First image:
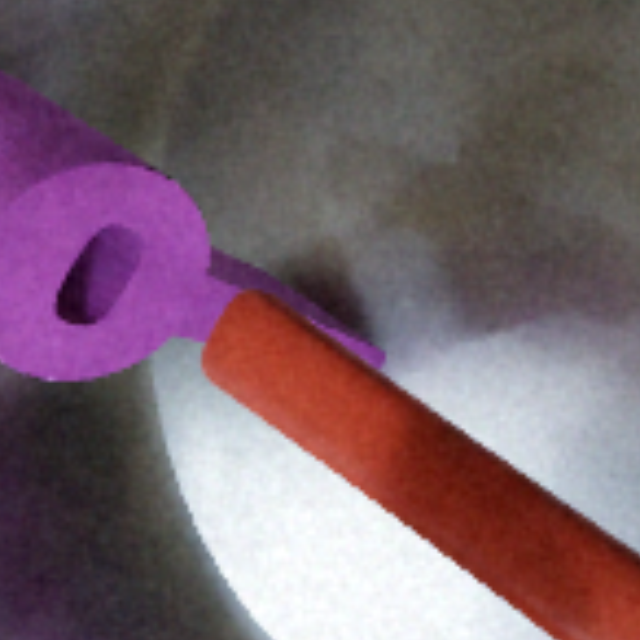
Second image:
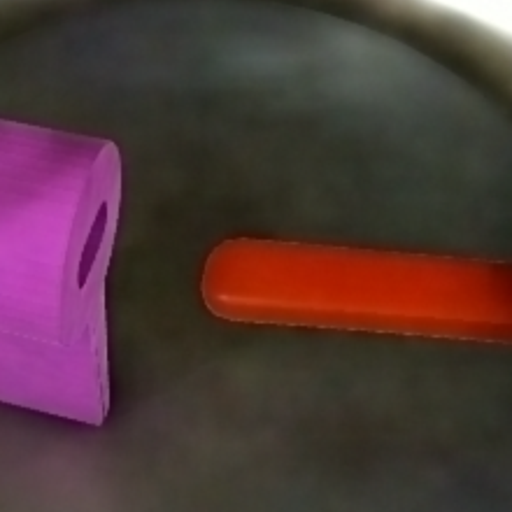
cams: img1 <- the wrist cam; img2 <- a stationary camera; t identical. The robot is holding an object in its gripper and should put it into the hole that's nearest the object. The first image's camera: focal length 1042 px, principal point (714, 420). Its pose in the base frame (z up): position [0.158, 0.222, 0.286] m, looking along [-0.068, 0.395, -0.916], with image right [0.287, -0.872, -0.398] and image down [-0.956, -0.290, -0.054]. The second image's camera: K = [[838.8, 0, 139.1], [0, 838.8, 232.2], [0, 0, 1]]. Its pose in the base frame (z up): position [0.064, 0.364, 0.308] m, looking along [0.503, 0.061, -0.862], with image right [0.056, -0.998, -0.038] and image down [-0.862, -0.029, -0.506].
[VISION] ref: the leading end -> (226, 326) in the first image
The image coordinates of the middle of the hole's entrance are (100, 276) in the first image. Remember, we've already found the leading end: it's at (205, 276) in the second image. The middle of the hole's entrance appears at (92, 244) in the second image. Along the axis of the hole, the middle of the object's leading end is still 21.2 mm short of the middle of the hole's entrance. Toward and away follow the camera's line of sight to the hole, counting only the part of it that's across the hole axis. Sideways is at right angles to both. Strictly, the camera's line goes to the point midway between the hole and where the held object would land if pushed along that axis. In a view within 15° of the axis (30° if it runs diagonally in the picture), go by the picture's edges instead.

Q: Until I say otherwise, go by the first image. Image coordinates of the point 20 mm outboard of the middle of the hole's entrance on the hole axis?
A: (174, 331)
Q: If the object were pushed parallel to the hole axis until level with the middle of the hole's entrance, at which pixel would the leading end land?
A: (149, 270)
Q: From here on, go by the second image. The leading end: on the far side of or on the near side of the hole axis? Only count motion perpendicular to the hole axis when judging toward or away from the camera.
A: Far side
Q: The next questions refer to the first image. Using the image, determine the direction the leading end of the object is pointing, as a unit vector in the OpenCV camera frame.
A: [-0.75, -0.41, 0.52]
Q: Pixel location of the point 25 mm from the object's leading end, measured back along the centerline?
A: (310, 387)
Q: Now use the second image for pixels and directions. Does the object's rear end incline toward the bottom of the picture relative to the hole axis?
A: No
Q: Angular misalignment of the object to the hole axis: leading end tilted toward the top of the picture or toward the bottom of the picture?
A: Down
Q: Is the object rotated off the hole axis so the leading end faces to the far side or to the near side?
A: Far side
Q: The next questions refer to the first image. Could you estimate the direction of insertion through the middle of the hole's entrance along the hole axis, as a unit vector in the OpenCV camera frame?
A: [-0.79, -0.48, 0.37]
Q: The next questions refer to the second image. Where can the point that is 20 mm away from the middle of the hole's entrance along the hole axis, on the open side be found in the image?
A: (197, 266)
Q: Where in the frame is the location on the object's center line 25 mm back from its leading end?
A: (339, 287)
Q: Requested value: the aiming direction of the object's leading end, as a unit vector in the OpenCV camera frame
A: [-0.96, -0.07, 0.27]
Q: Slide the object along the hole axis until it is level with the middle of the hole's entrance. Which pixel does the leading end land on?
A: (100, 253)
